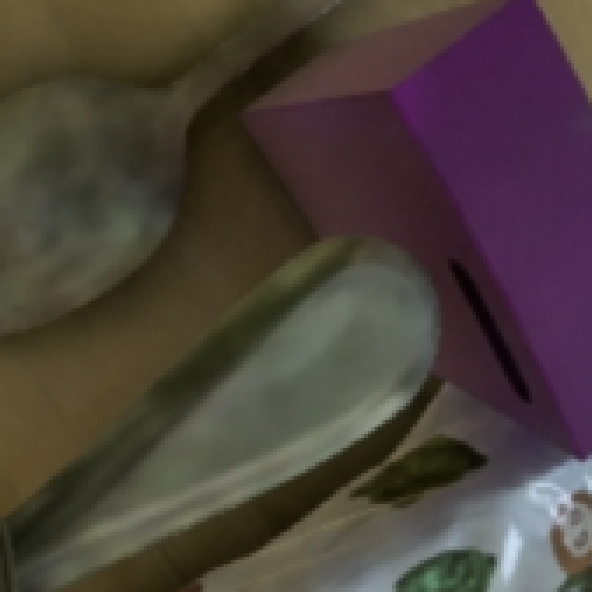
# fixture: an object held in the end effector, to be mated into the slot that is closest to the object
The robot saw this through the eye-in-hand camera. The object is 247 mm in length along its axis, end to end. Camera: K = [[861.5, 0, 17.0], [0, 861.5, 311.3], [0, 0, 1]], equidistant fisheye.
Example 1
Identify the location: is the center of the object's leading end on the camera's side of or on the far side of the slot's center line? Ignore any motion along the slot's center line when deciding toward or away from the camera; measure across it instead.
camera's side

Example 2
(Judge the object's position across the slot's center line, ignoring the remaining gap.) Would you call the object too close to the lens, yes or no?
Yes

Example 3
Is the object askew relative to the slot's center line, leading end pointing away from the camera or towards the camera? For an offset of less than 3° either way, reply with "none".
away

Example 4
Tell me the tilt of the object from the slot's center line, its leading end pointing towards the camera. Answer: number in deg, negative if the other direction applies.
-5

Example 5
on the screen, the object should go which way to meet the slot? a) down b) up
a

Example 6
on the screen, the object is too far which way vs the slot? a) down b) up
b

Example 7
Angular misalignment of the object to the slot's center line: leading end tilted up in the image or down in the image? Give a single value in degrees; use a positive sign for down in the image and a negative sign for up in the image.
0

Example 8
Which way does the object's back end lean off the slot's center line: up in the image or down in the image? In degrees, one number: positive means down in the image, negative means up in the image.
0

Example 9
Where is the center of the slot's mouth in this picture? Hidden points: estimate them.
[492, 333]

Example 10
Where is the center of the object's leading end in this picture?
[426, 277]

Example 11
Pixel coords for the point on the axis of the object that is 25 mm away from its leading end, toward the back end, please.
[282, 386]

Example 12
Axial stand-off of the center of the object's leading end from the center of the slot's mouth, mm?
6.4 mm

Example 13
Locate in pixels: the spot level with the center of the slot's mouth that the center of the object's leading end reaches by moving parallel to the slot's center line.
[461, 250]

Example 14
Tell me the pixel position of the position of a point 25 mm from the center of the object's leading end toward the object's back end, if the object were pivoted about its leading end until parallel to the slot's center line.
[281, 389]
